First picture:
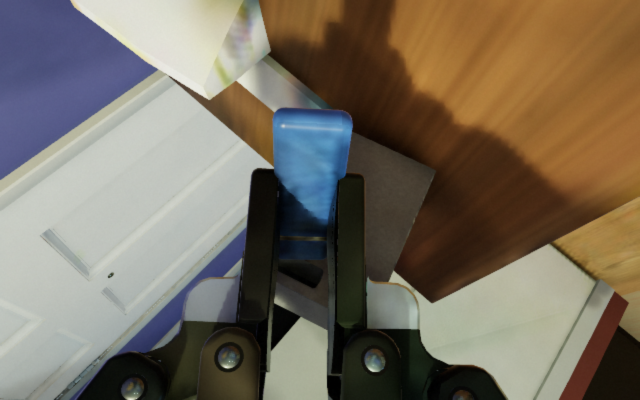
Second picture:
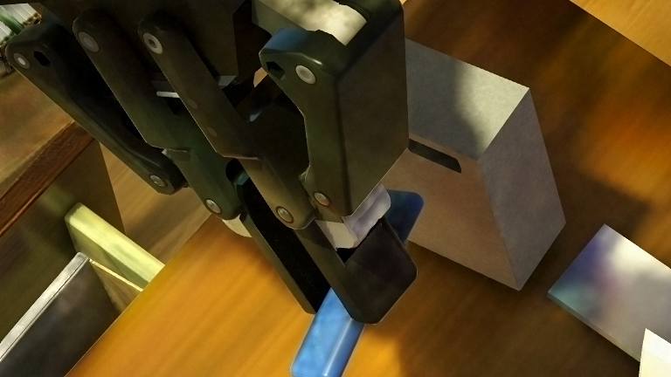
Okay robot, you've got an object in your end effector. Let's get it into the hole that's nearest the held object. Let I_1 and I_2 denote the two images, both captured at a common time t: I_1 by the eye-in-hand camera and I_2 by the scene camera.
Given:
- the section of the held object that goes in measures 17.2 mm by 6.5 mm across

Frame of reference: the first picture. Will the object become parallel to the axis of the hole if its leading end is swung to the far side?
Yes
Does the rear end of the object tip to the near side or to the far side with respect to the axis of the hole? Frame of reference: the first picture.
Far side
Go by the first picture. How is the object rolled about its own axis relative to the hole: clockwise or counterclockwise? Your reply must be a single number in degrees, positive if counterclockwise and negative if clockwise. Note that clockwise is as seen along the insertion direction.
27.2
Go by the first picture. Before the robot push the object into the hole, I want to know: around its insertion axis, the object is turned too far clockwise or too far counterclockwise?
Too far counterclockwise
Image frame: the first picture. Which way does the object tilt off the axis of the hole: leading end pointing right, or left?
Right
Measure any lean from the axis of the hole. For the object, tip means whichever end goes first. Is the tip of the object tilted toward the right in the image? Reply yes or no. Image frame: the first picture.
yes
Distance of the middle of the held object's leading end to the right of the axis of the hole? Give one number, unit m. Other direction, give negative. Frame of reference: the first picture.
0.0005
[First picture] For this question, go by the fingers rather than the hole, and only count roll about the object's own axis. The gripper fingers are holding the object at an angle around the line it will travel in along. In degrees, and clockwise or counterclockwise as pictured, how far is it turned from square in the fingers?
3.5 degrees, counterclockwise
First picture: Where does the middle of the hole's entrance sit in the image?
(296, 268)
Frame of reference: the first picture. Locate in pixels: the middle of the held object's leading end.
(300, 254)
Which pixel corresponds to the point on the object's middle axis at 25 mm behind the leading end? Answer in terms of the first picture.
(306, 205)
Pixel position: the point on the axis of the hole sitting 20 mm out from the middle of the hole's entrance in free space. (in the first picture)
(300, 245)
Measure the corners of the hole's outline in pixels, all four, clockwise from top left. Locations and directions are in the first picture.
(277, 246), (325, 270), (315, 290), (266, 265)
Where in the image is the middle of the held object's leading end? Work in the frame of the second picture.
(403, 192)
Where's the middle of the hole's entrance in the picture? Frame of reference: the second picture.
(432, 154)
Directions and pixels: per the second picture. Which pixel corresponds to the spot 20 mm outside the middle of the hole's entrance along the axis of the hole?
(392, 211)
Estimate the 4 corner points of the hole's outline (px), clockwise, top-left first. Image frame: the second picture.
(402, 135), (457, 159), (463, 174), (407, 150)
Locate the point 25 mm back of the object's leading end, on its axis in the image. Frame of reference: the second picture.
(362, 273)
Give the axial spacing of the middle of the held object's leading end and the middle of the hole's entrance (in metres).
0.0136 m
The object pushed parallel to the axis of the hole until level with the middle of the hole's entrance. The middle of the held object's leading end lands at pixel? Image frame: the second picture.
(431, 154)
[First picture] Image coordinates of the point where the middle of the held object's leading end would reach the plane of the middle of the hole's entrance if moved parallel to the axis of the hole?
(297, 268)
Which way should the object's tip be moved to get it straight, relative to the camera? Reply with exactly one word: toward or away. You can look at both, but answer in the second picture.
away
